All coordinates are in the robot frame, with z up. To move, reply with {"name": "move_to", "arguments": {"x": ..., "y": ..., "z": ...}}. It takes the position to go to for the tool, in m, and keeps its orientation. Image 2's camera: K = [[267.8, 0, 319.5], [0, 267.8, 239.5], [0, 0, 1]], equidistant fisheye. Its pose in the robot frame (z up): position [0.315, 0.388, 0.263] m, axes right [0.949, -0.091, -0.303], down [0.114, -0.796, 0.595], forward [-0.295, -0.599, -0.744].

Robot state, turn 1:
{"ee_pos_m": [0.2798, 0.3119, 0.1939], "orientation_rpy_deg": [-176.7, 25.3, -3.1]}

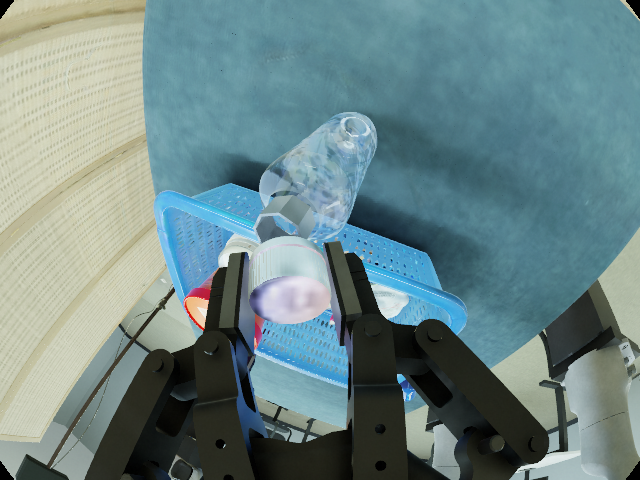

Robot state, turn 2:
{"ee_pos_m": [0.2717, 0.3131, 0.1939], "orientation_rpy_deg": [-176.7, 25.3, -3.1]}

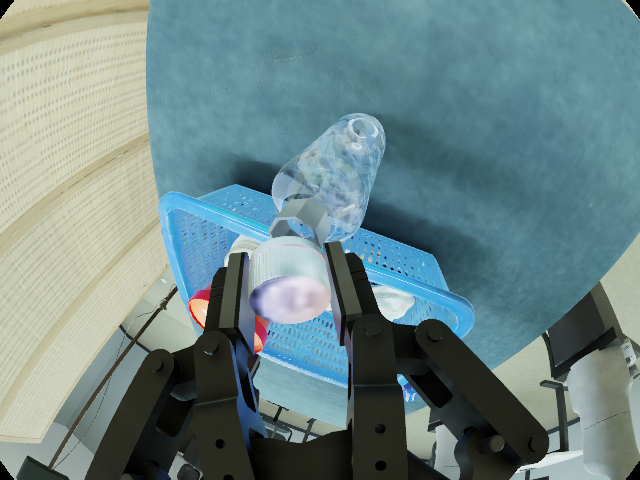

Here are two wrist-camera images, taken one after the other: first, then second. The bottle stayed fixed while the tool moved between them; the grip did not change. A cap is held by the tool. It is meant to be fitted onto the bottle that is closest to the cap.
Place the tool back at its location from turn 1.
{"name": "move_to", "arguments": {"x": 0.2798, "y": 0.3119, "z": 0.1939}}
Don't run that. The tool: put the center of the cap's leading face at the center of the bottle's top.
{"name": "move_to", "arguments": {"x": 0.2682, "y": 0.3141, "z": 0.1779}}
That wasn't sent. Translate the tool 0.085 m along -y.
{"name": "move_to", "arguments": {"x": 0.2717, "y": 0.2281, "z": 0.1939}}
